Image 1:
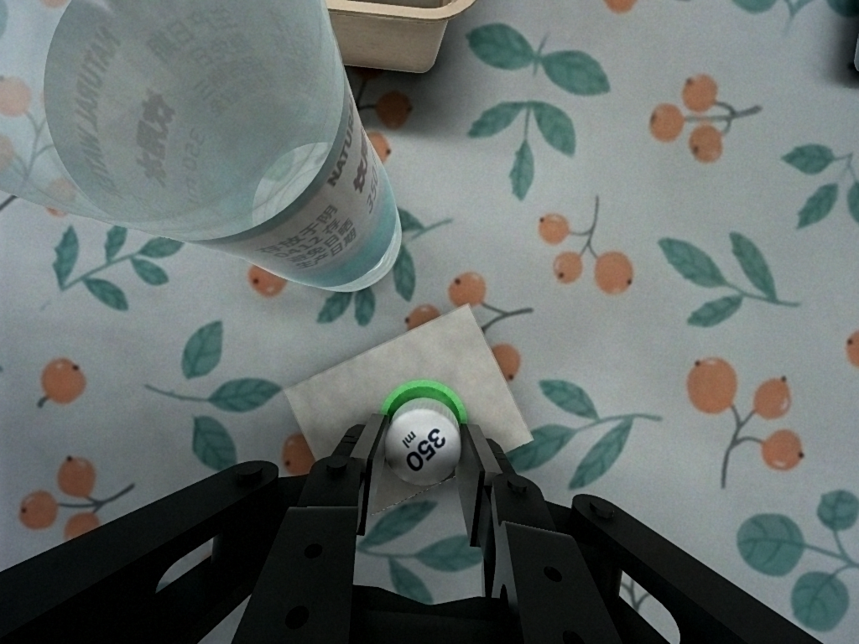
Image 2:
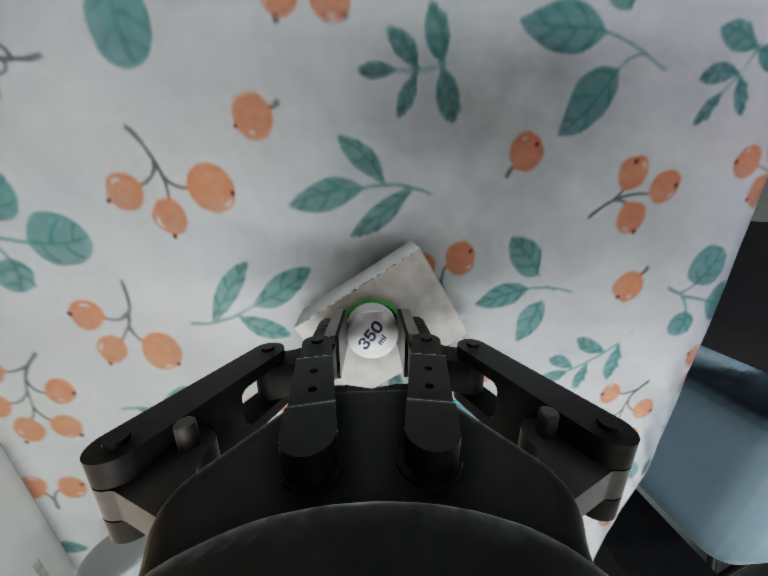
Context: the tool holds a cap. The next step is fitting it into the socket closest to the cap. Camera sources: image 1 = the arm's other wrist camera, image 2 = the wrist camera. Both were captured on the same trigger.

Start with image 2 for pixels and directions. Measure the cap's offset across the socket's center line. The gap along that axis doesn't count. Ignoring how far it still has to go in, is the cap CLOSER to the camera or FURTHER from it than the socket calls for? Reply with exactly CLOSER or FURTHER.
CLOSER
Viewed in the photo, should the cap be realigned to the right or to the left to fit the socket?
Right
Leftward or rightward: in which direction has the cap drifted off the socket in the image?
Leftward
